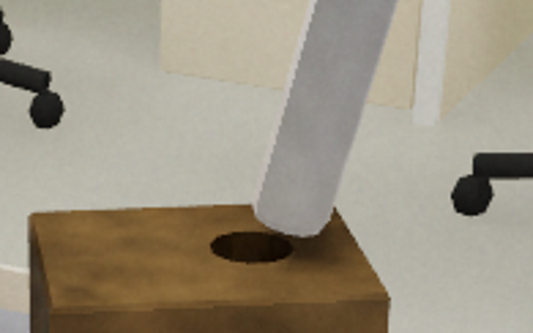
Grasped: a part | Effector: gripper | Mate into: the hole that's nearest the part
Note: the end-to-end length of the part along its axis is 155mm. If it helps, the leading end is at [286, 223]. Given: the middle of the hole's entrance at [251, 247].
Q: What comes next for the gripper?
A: Swing the part's back end 13 deg left and 3 deg farther from the camera, pivoting on its leading end. Move the part 3.4 mm left and 0.7 mm farther from the camera. Then push it straight in.
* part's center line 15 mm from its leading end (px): [328, 85]
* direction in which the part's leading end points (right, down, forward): [-0.22, 0.83, 0.51]
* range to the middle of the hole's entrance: 19.2 cm
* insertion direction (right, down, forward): [-0.01, 0.88, 0.47]
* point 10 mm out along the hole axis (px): [255, 153]
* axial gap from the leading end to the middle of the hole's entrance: 3.1 mm
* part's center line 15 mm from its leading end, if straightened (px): [294, 78]
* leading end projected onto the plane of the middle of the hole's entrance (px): [285, 251]
